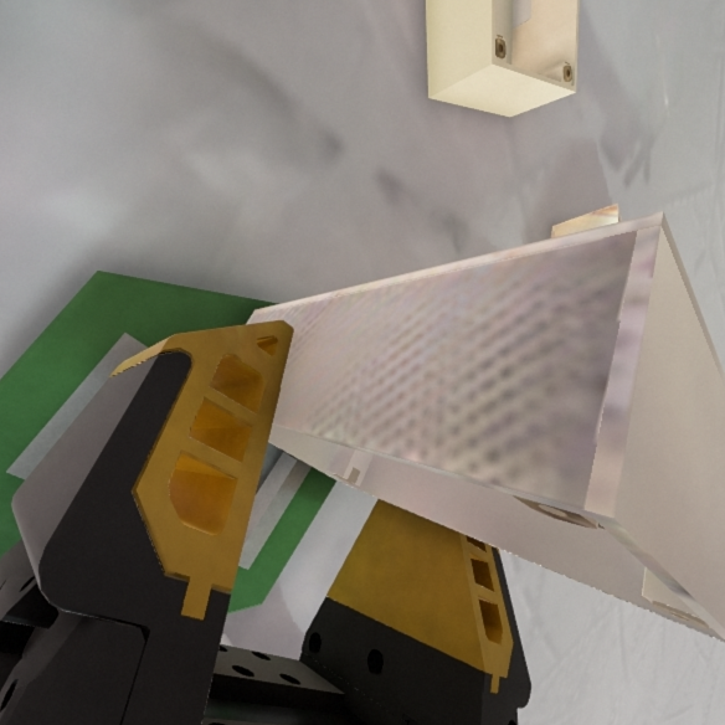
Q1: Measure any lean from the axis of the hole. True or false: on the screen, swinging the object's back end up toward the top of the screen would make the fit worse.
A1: True

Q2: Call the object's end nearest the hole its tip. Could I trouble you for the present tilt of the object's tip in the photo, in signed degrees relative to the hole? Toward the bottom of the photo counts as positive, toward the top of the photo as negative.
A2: +6°

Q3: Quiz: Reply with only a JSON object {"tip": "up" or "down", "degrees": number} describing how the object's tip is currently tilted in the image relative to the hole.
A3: {"tip": "down", "degrees": 6}

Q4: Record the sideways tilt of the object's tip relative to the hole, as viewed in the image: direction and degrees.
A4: Left, 3°

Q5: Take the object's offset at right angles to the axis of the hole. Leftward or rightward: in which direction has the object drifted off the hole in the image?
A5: Rightward

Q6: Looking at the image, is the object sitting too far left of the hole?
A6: No

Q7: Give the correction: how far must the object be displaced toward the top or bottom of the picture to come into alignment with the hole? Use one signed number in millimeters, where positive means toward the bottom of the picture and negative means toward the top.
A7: +17 mm

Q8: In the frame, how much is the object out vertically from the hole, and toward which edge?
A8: 17 mm, toward the top edge

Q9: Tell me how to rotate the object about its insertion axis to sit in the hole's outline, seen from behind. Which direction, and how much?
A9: Clockwise, 3 degrees
